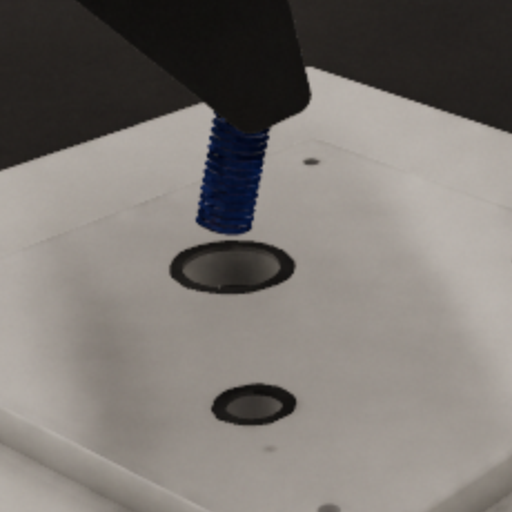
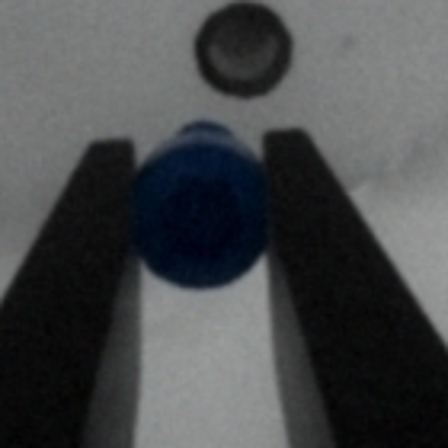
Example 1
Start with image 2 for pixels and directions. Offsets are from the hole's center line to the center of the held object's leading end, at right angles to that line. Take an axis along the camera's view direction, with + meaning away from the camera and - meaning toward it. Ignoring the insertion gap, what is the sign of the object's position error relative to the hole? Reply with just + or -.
+
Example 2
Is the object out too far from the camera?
Yes
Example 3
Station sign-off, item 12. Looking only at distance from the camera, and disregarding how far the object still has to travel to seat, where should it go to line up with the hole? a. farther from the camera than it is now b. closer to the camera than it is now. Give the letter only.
b
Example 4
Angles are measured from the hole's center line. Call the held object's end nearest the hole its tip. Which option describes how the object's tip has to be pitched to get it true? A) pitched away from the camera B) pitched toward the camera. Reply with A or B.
B
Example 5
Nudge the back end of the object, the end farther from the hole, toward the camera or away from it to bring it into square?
Away from it
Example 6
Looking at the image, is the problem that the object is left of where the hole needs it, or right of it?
It's left of it.
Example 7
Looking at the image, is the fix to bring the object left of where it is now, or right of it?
The fix is to bring it right.
